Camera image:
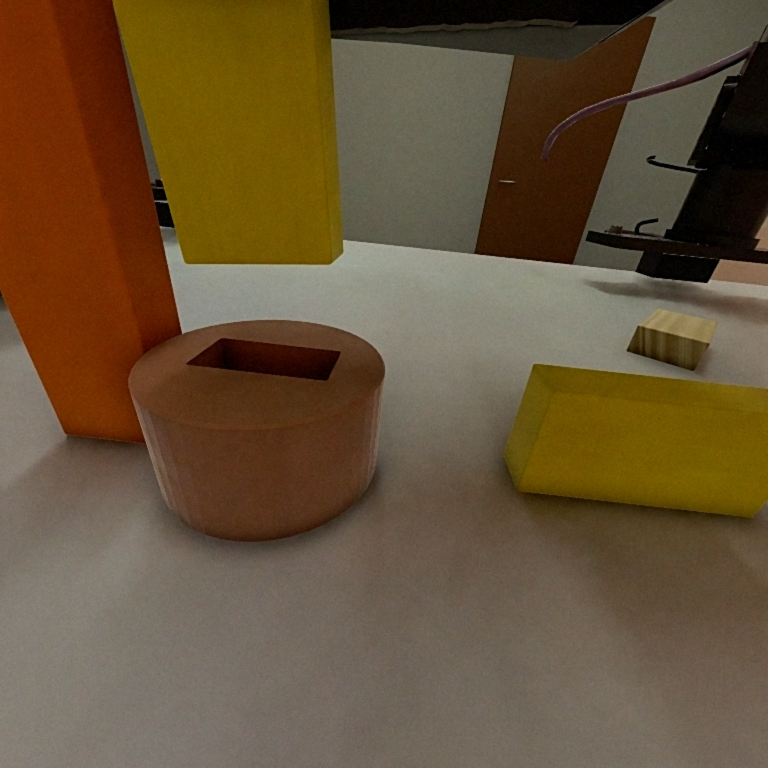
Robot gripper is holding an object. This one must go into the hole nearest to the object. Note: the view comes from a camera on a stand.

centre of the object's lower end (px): (270, 259)
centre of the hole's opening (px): (269, 357)
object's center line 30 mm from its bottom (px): (240, 70)
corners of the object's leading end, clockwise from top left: (183, 264), (219, 253), (344, 254), (332, 265)
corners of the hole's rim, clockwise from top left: (184, 364), (221, 337), (341, 351), (327, 381)
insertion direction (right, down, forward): [-0.09, 0.87, 0.48]
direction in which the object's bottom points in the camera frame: [0.01, 0.88, 0.48]
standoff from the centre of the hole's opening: 20.6 mm
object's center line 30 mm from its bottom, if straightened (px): (257, 71)
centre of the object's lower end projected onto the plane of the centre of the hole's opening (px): (276, 349)
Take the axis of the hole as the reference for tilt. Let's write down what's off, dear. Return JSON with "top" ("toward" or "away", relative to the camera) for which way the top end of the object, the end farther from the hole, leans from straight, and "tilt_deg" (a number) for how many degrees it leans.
{"top": "away", "tilt_deg": 1.8}
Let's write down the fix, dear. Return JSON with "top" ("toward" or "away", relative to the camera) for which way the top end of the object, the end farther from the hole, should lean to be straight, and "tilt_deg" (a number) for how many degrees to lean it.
{"top": "toward", "tilt_deg": 1.8}
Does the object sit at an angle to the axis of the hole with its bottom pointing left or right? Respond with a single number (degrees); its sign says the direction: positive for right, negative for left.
5.1
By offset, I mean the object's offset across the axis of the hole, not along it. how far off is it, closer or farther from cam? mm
farther, 4.4 mm
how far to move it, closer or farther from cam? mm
closer, 4.4 mm
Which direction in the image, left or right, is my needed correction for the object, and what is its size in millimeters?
Left, 1.7 mm
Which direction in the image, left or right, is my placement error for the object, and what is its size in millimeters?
Right, 1.7 mm
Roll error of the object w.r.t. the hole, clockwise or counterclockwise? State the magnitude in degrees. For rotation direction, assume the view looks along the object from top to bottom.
counterclockwise, 1.2 degrees
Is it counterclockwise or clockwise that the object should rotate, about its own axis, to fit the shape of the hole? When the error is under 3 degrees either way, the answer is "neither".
neither
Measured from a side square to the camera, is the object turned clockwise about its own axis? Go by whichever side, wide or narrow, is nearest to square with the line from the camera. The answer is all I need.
yes
